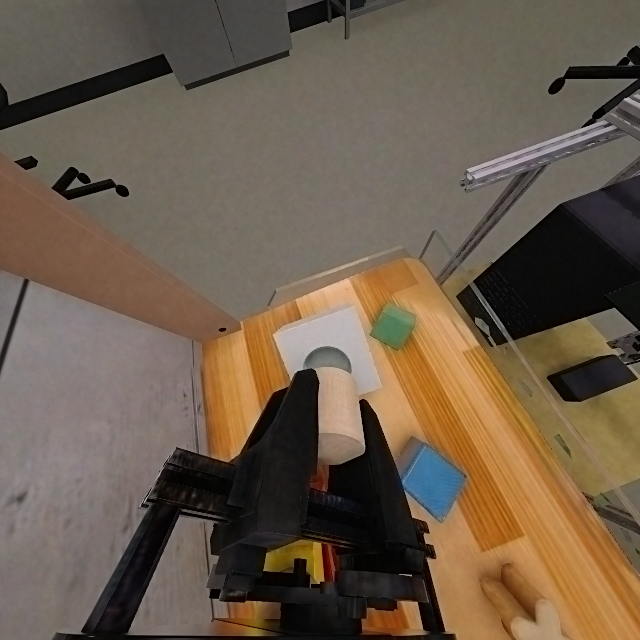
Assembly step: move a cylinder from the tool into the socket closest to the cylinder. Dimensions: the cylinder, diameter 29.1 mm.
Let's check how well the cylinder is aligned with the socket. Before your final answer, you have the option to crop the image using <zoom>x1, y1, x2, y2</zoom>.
<zoom>230, 330, 390, 490</zoom>
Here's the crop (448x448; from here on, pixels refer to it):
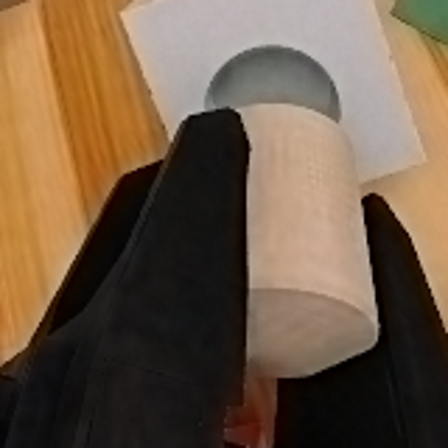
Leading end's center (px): [273, 155]
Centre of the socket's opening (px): [271, 112]
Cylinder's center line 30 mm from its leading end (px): [273, 337]
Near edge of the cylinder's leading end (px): [269, 100]
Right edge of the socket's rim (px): [340, 109]
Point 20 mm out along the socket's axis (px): [273, 153]
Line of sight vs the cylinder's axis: 53.4 degrees
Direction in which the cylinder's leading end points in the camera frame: [0.03, -0.58, 0.81]
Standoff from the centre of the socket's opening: 20 mm
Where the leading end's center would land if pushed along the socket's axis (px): [271, 113]
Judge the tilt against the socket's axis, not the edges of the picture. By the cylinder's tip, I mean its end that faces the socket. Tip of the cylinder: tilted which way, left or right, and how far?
1.9° to the right
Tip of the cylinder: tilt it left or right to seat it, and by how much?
Left by 1.9°
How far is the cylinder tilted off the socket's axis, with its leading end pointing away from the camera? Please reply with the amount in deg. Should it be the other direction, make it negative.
-27.7
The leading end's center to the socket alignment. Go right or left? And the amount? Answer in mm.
0 mm
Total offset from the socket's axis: 0 mm
